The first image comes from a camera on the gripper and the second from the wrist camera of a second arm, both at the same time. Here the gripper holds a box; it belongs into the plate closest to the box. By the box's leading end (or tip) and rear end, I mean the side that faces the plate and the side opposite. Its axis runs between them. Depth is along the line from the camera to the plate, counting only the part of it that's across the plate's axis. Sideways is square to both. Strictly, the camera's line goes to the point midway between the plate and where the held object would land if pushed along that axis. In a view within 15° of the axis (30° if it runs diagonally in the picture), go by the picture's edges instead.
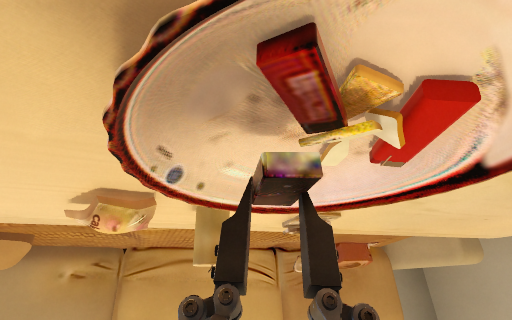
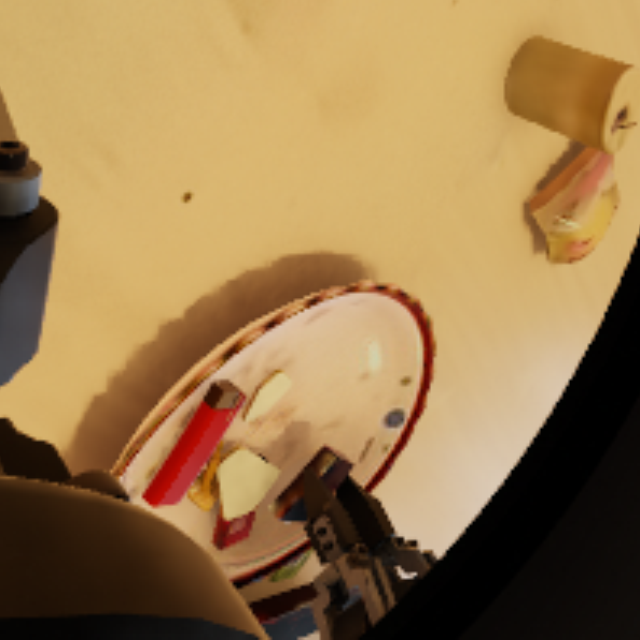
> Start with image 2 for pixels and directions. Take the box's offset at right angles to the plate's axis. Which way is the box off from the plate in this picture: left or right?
right
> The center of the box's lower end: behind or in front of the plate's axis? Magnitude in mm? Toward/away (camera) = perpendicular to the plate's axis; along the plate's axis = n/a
30.8 mm behind
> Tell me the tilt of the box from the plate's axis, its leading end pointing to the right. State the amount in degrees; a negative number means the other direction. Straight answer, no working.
0
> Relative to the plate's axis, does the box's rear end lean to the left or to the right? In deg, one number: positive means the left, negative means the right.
0
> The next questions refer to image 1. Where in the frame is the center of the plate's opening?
[329, 166]
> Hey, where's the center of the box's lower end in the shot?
[279, 171]
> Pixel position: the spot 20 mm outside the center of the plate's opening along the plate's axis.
[335, 199]
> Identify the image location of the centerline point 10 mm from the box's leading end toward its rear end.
[280, 188]
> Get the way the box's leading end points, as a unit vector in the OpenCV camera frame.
[-0.04, -0.90, 0.44]
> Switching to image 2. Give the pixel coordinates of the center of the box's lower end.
[308, 480]
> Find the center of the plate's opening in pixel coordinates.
[278, 463]
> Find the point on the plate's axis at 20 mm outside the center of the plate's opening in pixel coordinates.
[296, 484]
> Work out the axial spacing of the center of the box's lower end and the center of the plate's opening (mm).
4.9
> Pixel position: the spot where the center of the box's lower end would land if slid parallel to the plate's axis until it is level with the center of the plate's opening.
[303, 475]
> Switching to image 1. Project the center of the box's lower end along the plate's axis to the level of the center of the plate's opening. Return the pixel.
[278, 162]
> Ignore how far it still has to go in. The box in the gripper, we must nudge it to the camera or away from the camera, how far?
Away from the camera, 14.2 mm.
